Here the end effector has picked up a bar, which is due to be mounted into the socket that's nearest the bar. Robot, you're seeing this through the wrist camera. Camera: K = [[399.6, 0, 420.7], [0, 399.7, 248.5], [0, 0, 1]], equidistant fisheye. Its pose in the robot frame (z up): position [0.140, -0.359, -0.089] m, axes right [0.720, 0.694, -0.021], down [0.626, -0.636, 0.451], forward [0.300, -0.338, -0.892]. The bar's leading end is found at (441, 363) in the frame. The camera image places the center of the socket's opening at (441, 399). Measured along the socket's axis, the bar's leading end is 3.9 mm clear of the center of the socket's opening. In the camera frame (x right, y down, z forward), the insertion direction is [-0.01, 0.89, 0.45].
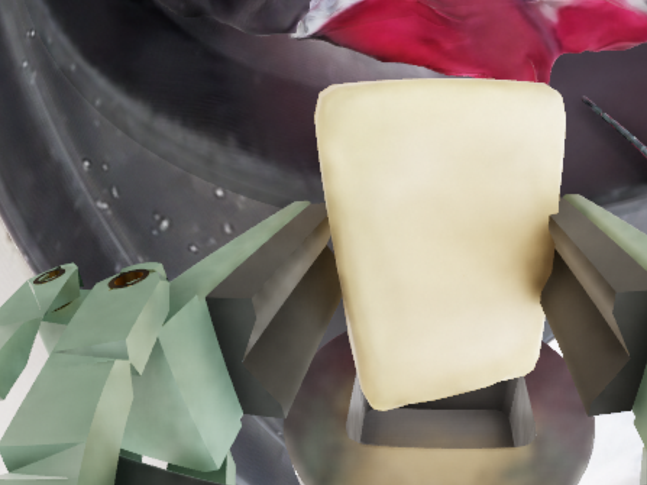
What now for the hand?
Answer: Swing the bar's tail end 3° right, pivoting on its leading end. Turn it 17° clockwise, as seen from its tail end. Move the bar 10 mm toward the camera. Then slide it straight in.
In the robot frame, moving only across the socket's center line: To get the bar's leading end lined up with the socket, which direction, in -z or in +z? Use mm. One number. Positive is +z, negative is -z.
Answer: 10
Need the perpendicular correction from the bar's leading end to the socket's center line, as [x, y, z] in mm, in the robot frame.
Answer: [-0.1, -0.1, 9.9]
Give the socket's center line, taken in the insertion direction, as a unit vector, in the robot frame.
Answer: [0.68, -0.73, 0.00]
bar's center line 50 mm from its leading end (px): (438, 185)
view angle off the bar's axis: 47°
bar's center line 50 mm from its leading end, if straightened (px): (451, 185)
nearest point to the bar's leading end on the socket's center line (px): (441, 389)
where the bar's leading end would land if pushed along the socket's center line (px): (441, 373)
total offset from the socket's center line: 10 mm
